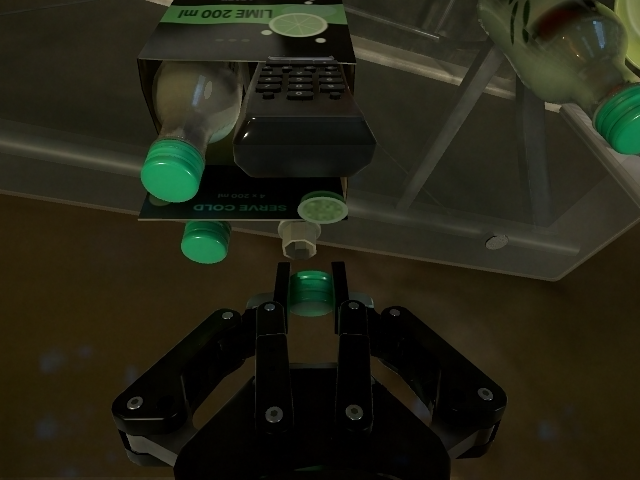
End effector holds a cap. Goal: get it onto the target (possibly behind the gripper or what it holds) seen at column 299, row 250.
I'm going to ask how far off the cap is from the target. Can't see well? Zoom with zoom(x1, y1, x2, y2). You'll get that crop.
zoom(240, 190, 360, 310)
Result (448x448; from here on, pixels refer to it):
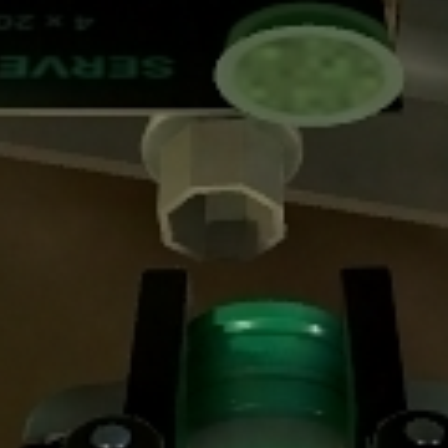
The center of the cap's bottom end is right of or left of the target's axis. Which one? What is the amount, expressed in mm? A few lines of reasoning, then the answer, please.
Leading end at (264, 338), target at (222, 225)
Gap along the axis ≈ 18.6 mm
Pushed straight on, it lands at (262, 238)
Its miss has a component of 40.5 px right
Scale that way ≈ 6.43 px/mm
Offset = 40.5 / 6.43 = 6.3 mm
Final answer: right, 6.3 mm
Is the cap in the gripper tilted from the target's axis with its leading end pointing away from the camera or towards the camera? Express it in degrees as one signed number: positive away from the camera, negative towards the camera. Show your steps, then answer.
If it were straight, the cap would be seen about 56° from end-on
It's seen about 65° from end-on
Its rear end leans 65 - 56 = 9° away from the camera, so its leading end points towards the camera
Final answer: -9
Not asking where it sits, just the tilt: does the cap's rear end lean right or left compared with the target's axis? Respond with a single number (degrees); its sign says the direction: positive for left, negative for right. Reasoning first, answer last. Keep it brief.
Leading end at (264, 338)
10 mm back along its center line: (265, 401)
If it were straight, that would be at (266, 396)
The difference has a component of 0.5 px left
At about 6.94 px/mm, that's 0.5 / 6.94 = 0.1 mm
Its rear end leans asin(0.1 / 10) = 1° that way, so its leading end points right
Final answer: 1
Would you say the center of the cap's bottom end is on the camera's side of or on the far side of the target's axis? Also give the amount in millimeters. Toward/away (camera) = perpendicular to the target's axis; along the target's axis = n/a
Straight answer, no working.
far side, 3.6 mm
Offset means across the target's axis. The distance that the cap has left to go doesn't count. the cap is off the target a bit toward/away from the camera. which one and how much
away, 3.6 mm
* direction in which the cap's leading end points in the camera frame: [-0.02, -0.85, 0.52]
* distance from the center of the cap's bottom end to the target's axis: 7.3 mm
